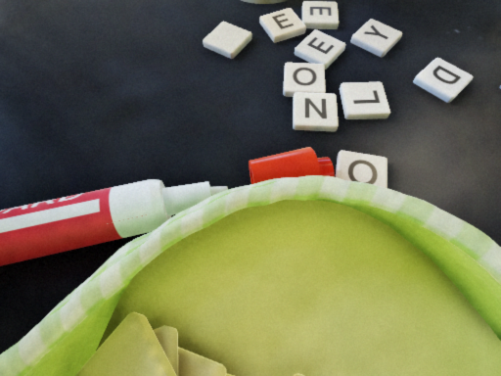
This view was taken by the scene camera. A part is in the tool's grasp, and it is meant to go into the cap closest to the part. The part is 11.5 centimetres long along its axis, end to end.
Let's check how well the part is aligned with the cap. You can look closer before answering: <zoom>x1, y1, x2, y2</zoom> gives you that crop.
<zoom>140, 90, 300, 250</zoom>
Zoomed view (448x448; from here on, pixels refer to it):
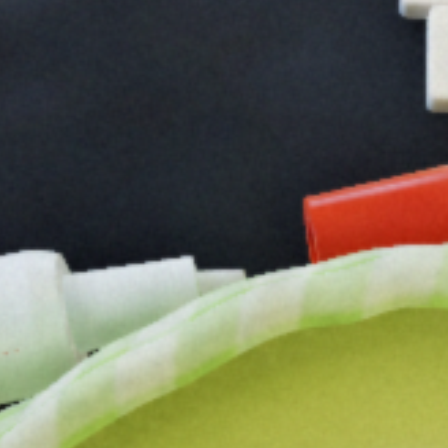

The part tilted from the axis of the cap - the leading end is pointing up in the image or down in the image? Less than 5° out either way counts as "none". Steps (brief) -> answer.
Leading end at [245, 276]
20 mm back along its center line: [90, 310]
If it were straight, that would be at [90, 303]
The difference has a component of 6.8 px down in the image
At about 7.93 px/mm, that's 6.8 / 7.93 = 0.9 mm
Its back end leans asin(0.9 / 20) = 3° that way, so its leading end points up in the image
So: none

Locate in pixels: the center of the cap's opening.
[314, 260]

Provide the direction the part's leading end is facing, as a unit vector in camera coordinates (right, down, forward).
[0.97, -0.21, 0.13]

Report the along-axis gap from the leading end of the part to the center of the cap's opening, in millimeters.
9.0 mm

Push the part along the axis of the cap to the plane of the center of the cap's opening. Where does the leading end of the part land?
[314, 265]
